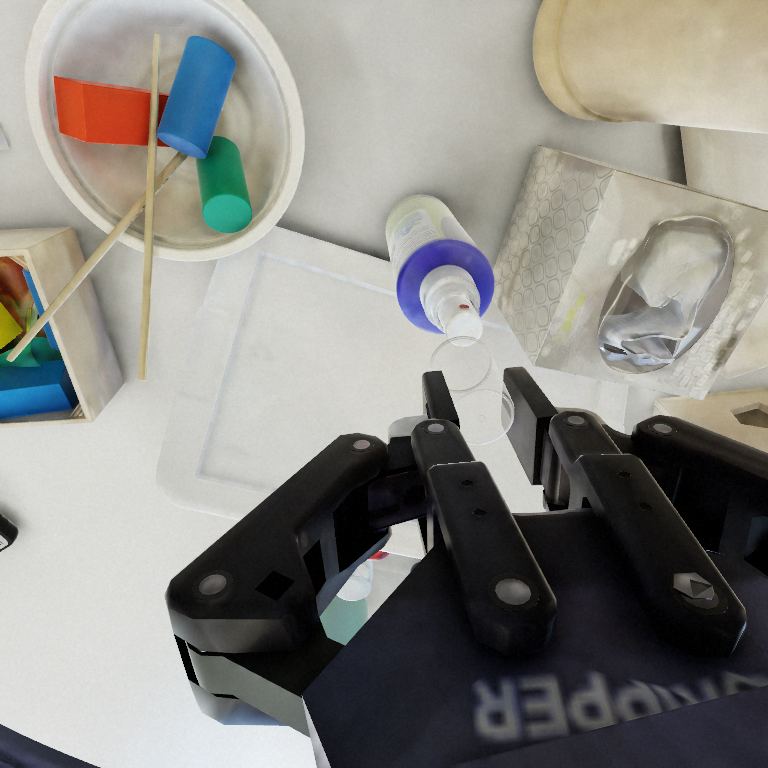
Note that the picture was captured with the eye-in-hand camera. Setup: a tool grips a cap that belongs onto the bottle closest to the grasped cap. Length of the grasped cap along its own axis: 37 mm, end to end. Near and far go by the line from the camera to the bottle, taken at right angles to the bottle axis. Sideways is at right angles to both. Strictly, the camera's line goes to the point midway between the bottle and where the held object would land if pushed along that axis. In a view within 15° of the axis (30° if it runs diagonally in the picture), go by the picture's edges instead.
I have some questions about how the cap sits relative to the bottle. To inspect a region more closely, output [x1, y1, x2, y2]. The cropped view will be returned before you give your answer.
[360, 270, 560, 470]
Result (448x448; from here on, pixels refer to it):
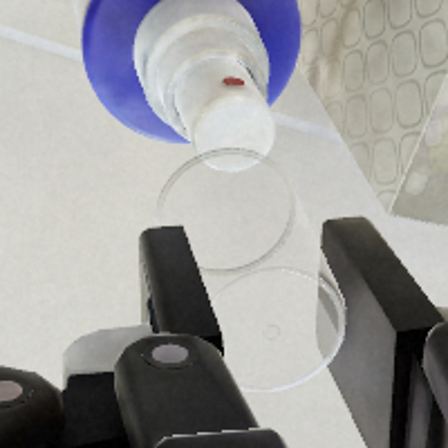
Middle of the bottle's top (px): (234, 134)
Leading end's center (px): (225, 212)
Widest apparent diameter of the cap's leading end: 142 px
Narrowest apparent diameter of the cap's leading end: 123 px
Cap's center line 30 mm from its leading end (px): (261, 306)
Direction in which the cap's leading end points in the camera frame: [-0.04, -0.47, 0.88]
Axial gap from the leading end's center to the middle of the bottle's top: 33 mm
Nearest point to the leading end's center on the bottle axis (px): (270, 214)
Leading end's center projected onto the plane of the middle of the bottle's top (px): (195, 133)
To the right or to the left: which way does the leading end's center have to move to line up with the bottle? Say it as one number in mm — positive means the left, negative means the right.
-7
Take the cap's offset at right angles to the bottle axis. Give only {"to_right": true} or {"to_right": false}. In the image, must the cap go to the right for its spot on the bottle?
{"to_right": true}
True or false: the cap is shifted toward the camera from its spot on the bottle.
True
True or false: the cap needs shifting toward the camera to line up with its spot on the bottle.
False
